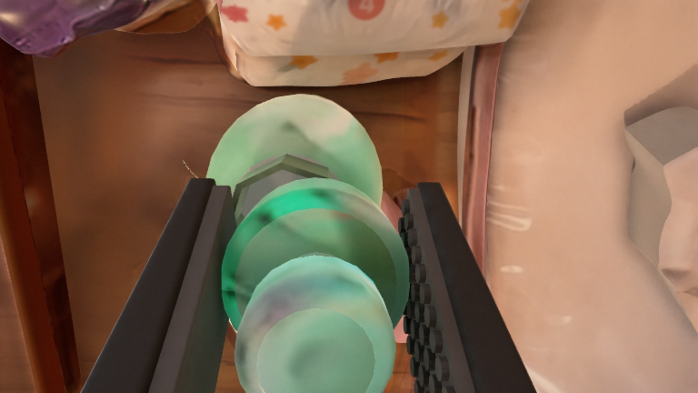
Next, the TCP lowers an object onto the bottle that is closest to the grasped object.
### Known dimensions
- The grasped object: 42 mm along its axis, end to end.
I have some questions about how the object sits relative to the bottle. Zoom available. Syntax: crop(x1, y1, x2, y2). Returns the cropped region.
crop(130, 13, 510, 393)
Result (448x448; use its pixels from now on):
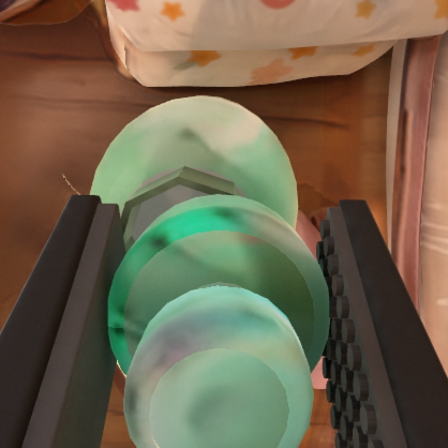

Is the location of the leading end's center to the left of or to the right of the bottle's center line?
Right

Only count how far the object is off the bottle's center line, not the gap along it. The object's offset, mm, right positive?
7.5 mm

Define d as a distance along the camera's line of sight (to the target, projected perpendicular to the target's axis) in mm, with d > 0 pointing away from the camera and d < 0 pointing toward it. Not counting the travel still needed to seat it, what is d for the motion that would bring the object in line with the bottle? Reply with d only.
-3.9

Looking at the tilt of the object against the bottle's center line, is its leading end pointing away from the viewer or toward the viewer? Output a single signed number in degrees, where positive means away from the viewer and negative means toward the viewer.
4

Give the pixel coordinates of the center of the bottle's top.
(184, 250)

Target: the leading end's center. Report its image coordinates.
(220, 286)

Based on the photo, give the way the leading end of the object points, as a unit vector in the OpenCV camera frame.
[-0.07, -0.16, 0.98]

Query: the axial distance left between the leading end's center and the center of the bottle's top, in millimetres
6.1 mm

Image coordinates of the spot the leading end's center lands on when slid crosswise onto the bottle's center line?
(181, 260)

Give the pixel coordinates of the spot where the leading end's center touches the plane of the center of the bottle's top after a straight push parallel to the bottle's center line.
(221, 275)

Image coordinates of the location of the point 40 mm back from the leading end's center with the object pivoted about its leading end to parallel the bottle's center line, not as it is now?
(215, 427)
